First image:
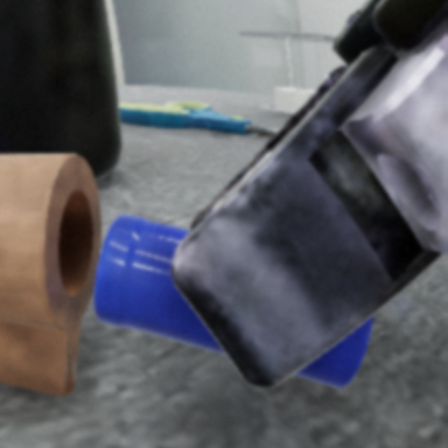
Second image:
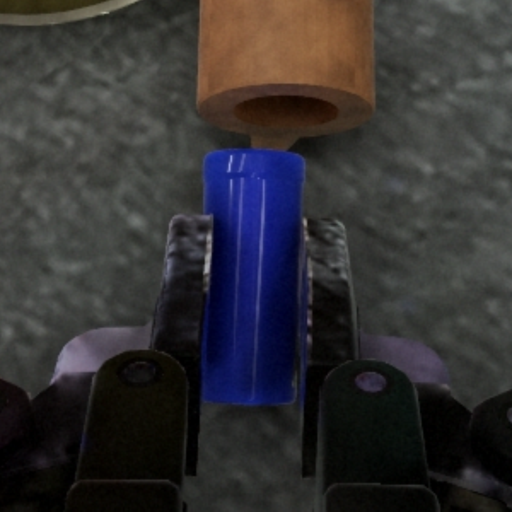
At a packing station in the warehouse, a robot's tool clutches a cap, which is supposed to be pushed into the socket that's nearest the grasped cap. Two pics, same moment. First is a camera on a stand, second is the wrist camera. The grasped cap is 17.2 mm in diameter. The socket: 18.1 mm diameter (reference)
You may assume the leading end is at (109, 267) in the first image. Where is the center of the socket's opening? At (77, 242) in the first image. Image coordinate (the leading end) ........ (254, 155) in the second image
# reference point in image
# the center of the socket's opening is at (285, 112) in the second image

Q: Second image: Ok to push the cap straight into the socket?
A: Not yet. Swing the cap's rear end 7° to the near side, pivoting on its leading end. Move the cap 5.2 mm right and 2.0 mm to the near side. Then slide it straight in.
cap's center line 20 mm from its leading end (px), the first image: (233, 299)
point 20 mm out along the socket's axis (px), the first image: (194, 254)
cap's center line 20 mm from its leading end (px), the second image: (251, 274)
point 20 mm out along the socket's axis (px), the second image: (285, 228)
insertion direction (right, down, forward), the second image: [0.00, -0.95, 0.32]
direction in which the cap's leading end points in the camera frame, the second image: [0.02, -0.98, 0.20]
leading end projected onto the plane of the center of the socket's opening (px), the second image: (255, 115)
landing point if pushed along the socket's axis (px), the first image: (67, 263)

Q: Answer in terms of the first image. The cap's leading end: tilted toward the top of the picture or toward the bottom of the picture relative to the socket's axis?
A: up
